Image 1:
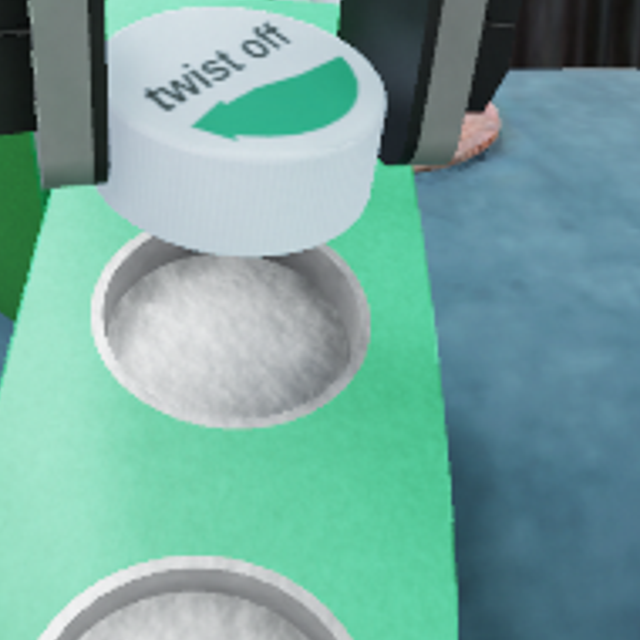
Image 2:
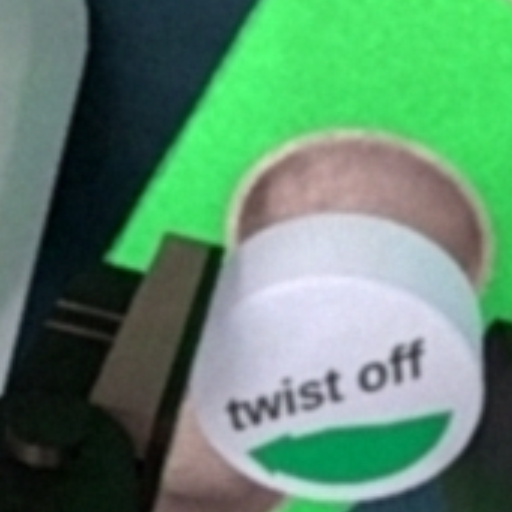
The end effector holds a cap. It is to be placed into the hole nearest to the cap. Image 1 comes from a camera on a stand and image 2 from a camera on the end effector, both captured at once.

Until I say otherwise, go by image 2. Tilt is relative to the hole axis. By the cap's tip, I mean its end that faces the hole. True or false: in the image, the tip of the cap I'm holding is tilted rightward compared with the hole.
False

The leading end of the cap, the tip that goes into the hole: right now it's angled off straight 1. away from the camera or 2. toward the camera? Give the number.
1

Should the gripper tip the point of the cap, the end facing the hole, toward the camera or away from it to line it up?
Toward the camera

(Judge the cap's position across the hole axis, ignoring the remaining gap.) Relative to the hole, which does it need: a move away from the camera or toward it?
away

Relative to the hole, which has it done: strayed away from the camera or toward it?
toward
